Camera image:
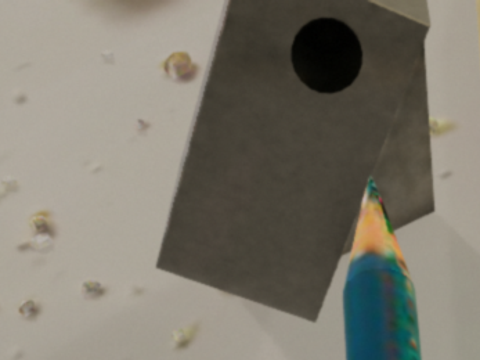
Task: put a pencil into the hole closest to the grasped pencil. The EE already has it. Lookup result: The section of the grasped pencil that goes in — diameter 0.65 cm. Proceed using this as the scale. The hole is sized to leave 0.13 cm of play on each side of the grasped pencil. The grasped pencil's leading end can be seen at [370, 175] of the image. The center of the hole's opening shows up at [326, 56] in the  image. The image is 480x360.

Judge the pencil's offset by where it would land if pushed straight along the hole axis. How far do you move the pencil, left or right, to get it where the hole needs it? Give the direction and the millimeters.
5.1 mm left
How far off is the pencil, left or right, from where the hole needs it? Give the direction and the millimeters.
5.1 mm right
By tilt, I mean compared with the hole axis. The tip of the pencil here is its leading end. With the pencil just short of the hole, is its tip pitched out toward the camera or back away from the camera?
Out toward the camera
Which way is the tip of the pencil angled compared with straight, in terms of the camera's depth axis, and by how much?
Toward the camera, 19.3°
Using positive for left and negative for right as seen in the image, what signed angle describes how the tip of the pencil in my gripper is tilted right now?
2.3°
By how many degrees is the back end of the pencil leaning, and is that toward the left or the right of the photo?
2.3°, toward the right.
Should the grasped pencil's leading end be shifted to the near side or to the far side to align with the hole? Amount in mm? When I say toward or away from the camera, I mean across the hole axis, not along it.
Near side, 2.1 mm
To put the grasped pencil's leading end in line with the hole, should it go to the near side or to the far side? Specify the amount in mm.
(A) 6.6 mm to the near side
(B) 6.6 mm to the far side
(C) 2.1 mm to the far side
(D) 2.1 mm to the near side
D
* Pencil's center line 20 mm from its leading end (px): [380, 316]
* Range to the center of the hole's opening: 17.1 cm
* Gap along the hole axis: 31.2 mm
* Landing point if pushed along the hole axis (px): [366, 74]
